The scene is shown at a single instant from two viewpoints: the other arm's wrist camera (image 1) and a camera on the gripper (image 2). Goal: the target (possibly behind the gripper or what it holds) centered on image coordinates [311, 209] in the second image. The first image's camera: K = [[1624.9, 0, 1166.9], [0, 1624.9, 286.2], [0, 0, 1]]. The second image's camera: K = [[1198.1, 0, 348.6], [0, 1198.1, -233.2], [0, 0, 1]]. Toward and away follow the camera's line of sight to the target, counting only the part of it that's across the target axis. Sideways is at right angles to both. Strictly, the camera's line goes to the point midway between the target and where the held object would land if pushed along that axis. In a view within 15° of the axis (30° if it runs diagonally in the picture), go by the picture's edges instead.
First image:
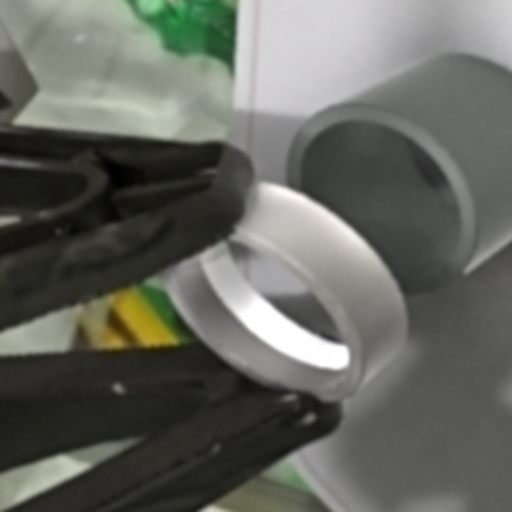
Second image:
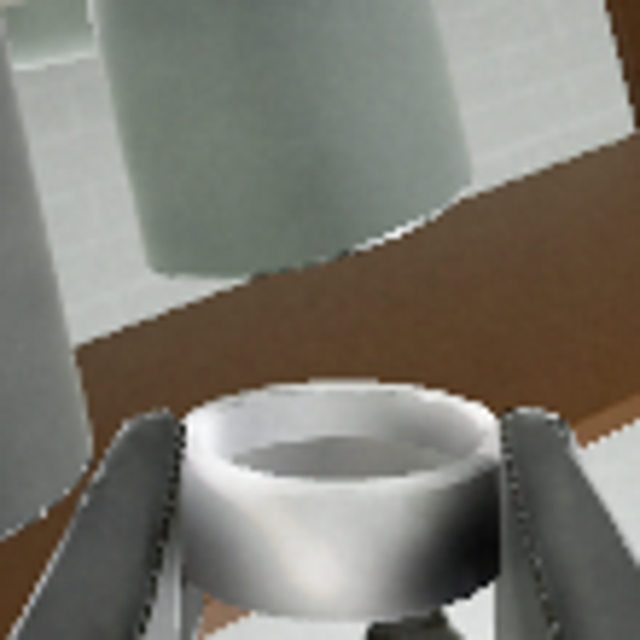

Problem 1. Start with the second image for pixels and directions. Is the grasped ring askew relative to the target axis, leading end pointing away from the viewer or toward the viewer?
Away
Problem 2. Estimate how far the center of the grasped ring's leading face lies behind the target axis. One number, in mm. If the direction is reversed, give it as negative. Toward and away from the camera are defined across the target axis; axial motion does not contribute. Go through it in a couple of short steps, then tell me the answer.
The second image: leading end at (341, 428), target at (311, 209)
The first image: leading end at (308, 273), target at (379, 202)
Let g be the gap along the axis, d the offset away from the second image's camera, and s the offset to the right in the second image
s ≈ -1.5 mm
In the second image it looks 16.1 mm out along the axis: 0.96 g - 0.27 d = 16.1
In the first image it looks 2.5 mm across the axis (down is positive): 0.56 d - 0.83 s = 2.5
Solving: g = 17.4 mm, d = 2.2 mm
Answer: 2.2
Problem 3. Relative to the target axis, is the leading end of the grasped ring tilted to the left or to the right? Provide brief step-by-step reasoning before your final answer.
Leading end at (341, 428)
10 mm back along its center line: (341, 573)
If it were straight, that would be at (371, 559)
The difference has a component of 31.9 px to the left
At about 13.24 px/mm, that's 31.9 / 13.24 = 2.4 mm
Its rear end leans asin(2.4 / 10) = 14° that way, so its leading end points to the right
Answer: Right
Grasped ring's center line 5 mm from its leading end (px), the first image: (278, 299)
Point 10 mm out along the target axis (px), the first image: (329, 234)
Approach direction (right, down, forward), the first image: [0.18, -0.42, 0.89]
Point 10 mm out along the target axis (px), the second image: (341, 339)
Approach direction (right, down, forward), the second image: [-0.23, -0.97, 0.07]
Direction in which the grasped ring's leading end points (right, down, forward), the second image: [0.00, -0.98, 0.22]
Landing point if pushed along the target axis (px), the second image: (291, 206)
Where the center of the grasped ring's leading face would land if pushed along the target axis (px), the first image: (398, 215)
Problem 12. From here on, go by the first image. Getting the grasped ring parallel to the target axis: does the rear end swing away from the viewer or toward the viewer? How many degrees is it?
Toward, 14 degrees
